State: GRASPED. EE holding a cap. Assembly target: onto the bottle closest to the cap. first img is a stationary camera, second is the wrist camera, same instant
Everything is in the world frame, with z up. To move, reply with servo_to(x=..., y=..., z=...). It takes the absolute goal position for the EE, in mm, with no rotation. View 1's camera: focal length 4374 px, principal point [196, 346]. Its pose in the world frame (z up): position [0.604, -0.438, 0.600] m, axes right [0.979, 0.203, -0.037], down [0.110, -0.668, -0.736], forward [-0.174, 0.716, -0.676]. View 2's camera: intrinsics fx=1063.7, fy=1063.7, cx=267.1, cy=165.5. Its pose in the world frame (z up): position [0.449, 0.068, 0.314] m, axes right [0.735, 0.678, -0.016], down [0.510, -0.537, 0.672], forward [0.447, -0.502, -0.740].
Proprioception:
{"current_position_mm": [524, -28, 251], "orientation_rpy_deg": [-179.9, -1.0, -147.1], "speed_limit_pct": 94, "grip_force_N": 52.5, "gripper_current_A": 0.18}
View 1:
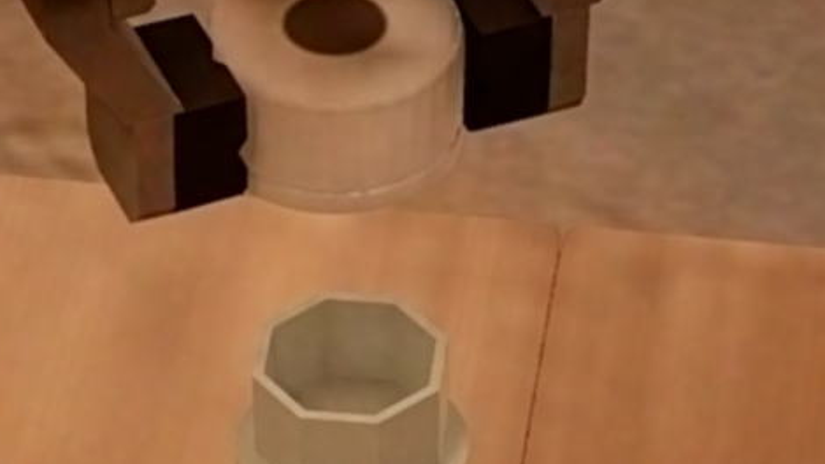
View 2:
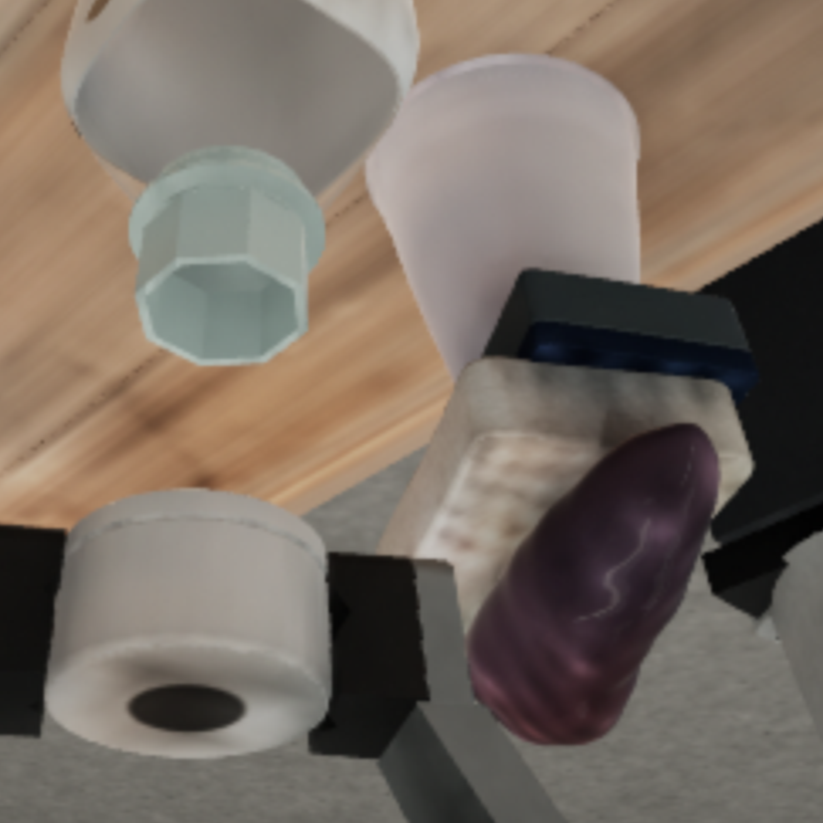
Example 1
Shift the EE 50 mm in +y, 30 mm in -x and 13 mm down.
servo_to(x=494, y=22, z=238)
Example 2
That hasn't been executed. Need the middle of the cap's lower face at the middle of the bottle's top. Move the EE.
servo_to(x=525, y=-27, z=213)
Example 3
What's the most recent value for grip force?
52.5 N
